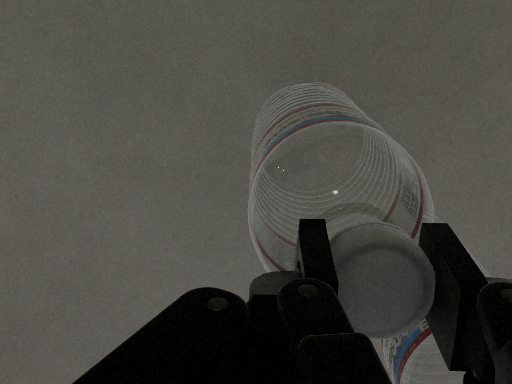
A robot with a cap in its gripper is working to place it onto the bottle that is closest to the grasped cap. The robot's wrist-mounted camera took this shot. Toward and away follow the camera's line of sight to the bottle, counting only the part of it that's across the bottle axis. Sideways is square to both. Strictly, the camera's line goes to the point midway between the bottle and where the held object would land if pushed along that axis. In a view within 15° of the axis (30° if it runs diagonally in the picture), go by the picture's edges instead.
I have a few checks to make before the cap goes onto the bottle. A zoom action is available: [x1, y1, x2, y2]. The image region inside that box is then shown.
[250, 130, 470, 350]
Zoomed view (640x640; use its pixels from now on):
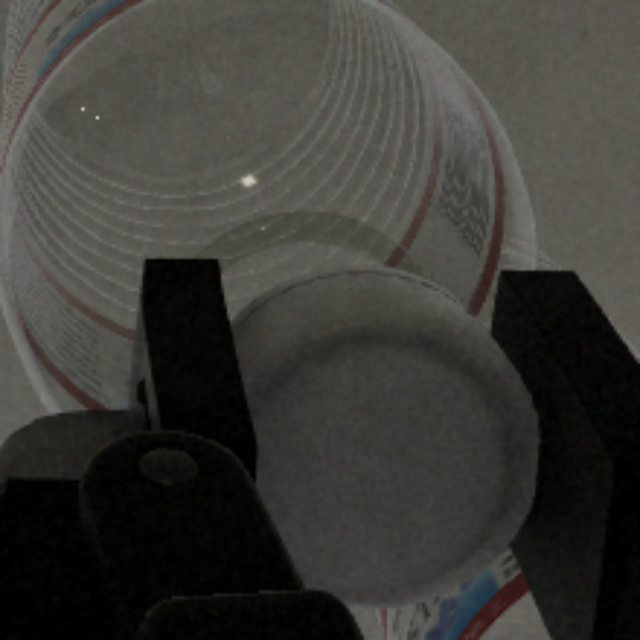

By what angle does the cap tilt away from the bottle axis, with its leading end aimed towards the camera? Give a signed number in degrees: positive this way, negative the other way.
-4

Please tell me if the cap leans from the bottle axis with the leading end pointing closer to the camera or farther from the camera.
Farther
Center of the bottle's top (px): (301, 355)
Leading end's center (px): (351, 409)
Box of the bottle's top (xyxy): [156, 216, 448, 488]
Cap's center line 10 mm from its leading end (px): (370, 447)
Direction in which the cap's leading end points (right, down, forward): [0.01, -0.20, 0.98]
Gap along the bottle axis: 15.3 mm
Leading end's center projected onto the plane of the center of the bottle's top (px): (324, 348)
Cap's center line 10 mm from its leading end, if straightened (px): (371, 456)
